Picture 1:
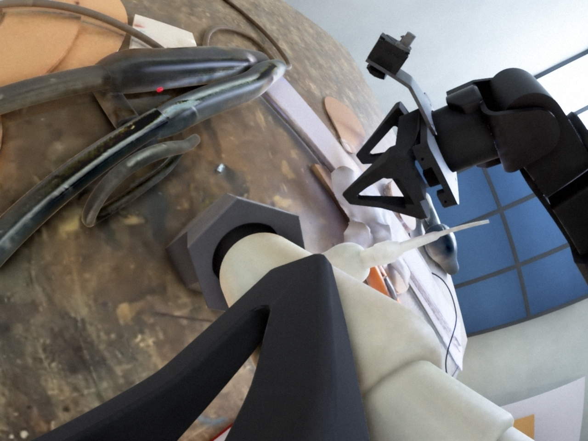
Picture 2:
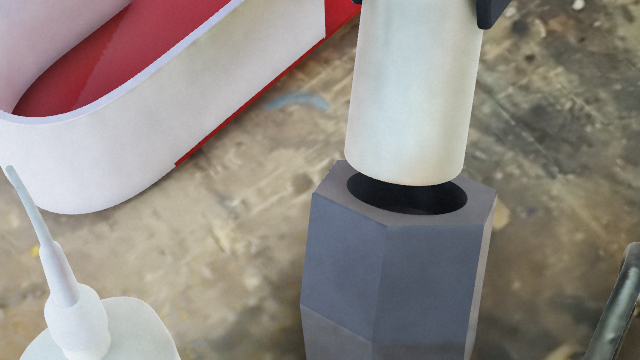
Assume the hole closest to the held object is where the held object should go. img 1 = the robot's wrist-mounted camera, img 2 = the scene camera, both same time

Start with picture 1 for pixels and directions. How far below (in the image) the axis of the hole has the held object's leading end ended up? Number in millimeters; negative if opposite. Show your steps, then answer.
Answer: Leading end at (260, 273), hole at (253, 263)
Gap along the axis ≈ 7.2 mm
Pushed straight in, it lands at (256, 267)
Its miss has a component of 4.4 px down in the image
Scale that way ≈ 2.29 px/mm
Offset = 4.4 / 2.29 = 1.9 mm
=> 1.9
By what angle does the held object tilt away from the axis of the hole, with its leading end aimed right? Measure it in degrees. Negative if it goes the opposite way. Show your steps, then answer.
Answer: Leading end at (260, 273)
50 mm back along its center line: (320, 338)
If it were straight, that would be at (317, 341)
The difference has a component of 2.3 px right
At about 3.96 px/mm, that's 2.3 / 3.96 = 0.6 mm
Its rear end leans asin(0.6 / 50) = 1° that way, so its leading end points left
=> -1
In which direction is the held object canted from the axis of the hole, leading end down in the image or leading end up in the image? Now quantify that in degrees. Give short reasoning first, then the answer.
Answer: Leading end at (260, 273)
50 mm back along its center line: (320, 338)
If it were straight, that would be at (317, 341)
The difference has a component of 2.5 px up in the image
At about 3.43 px/mm, that's 2.5 / 3.43 = 0.7 mm
Its rear end leans asin(0.7 / 50) = 1° that way, so its leading end points down in the image
=> down, 1°
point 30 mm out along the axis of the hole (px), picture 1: (275, 291)
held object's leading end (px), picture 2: (402, 164)
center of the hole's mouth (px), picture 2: (407, 190)
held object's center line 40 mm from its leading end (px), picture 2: (421, 26)
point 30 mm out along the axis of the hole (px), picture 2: (421, 88)
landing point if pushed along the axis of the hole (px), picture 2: (399, 188)
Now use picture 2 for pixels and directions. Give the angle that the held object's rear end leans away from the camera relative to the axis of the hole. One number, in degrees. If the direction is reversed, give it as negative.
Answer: -1
